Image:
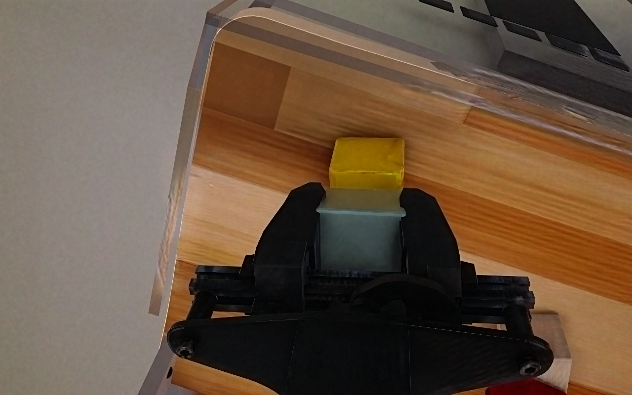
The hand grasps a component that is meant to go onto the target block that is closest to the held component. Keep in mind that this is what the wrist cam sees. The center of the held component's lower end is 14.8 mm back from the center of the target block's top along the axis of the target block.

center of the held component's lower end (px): [364, 225]
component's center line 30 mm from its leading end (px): [358, 253]
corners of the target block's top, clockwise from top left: [329, 170], [402, 172], [400, 234], [332, 232]
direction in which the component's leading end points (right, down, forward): [0.14, -0.26, 0.96]
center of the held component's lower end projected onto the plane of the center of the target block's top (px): [366, 203]
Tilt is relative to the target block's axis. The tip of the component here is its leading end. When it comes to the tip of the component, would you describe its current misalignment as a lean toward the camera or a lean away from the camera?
Away
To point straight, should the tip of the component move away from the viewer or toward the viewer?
toward
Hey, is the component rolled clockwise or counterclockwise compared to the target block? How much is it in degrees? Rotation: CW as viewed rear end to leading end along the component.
clockwise, 1°
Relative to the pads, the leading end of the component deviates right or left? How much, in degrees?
right, 1°
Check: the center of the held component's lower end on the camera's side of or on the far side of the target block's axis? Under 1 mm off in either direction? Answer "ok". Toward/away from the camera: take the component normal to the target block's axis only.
ok
